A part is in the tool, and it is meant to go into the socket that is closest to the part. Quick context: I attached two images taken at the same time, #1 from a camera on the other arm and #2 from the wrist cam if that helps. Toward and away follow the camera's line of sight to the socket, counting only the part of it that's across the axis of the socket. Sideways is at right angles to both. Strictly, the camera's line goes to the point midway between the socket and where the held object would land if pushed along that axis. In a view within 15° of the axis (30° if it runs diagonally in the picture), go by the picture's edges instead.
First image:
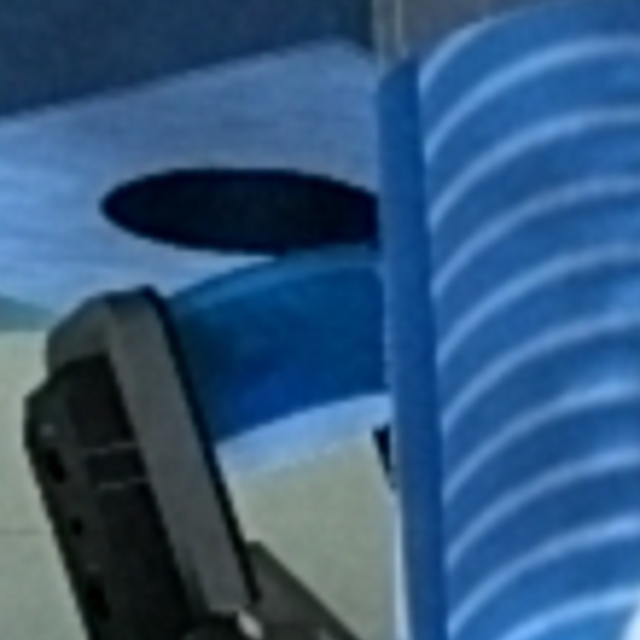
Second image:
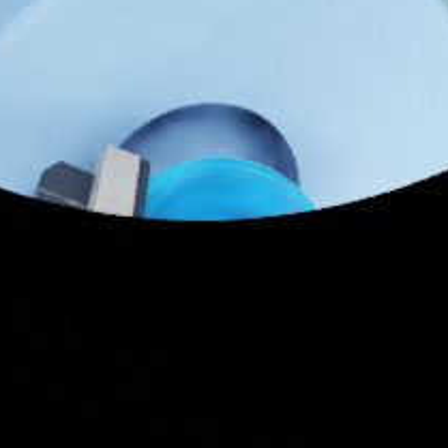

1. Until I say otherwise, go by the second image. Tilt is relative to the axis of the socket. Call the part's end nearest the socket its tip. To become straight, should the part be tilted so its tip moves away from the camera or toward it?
It should be tilted so its tip moves toward the camera.
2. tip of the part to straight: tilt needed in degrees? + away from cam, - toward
-11°
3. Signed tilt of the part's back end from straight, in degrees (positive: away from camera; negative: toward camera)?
-11°
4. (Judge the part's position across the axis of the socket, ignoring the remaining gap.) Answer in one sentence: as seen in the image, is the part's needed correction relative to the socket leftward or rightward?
Its needed correction is rightward.
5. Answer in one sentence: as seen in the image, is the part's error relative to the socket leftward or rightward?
Its error is leftward.
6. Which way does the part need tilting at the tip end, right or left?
Left
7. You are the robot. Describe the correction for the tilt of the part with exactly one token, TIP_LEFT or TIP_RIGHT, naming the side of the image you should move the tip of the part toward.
TIP_LEFT
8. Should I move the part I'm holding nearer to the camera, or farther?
I should move it nearer.
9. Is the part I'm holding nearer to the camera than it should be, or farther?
It's farther than it should be.
